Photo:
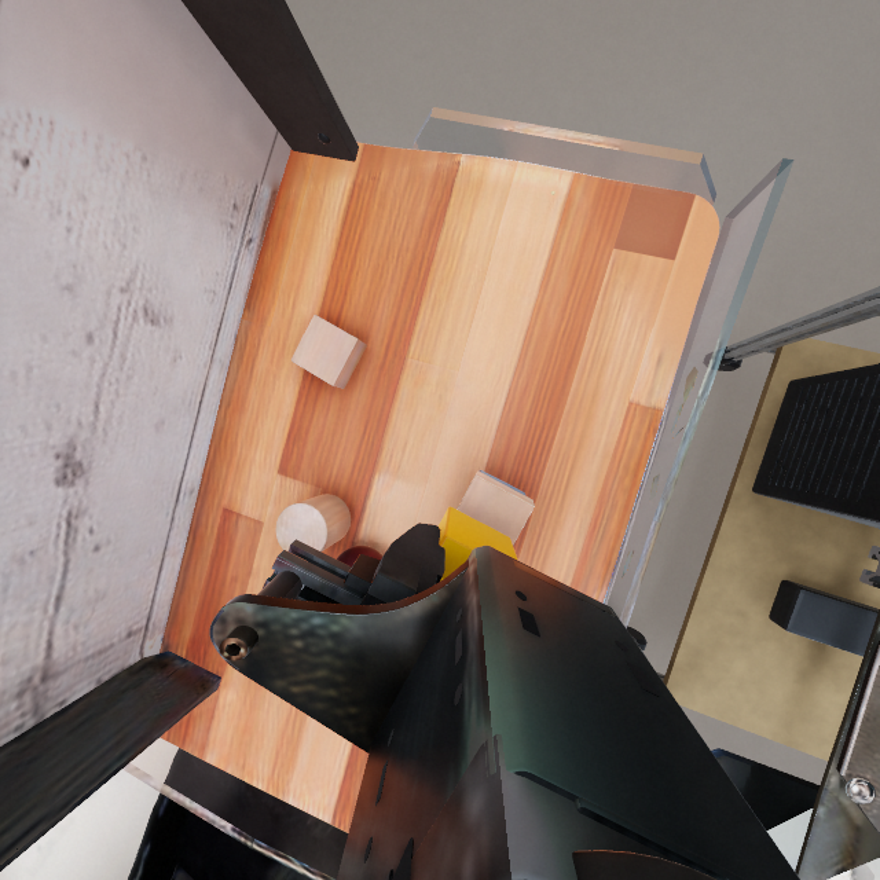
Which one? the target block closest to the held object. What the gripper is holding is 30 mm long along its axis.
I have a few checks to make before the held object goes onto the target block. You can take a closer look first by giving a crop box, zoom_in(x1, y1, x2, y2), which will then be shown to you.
zoom_in(390, 380, 720, 710)
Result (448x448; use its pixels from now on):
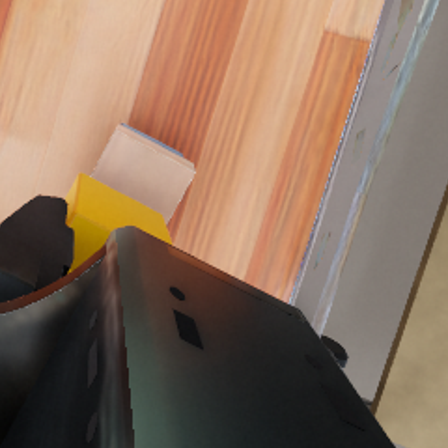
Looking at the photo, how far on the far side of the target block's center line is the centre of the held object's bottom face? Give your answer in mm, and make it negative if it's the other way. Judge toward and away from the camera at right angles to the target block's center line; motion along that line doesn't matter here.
-3
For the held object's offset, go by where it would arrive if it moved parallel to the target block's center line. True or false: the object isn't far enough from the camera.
True
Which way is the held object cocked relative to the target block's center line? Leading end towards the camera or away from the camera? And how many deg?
Towards, 5 deg
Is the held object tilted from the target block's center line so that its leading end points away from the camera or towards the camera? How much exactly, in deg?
Towards, 5 deg
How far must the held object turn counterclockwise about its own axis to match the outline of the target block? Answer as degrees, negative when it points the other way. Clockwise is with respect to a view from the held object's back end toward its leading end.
1
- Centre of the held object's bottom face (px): (98, 234)
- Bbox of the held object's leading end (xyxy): [34, 170, 164, 296]
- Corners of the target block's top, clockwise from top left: (115, 128), (196, 172), (107, 334), (30, 287)
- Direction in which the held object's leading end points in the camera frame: [0.06, -0.14, 0.99]
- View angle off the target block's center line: 18 deg
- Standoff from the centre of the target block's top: 15 mm
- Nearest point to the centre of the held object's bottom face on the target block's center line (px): (106, 247)
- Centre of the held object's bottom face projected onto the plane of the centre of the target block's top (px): (103, 219)
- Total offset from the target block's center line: 5 mm
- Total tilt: 10 deg
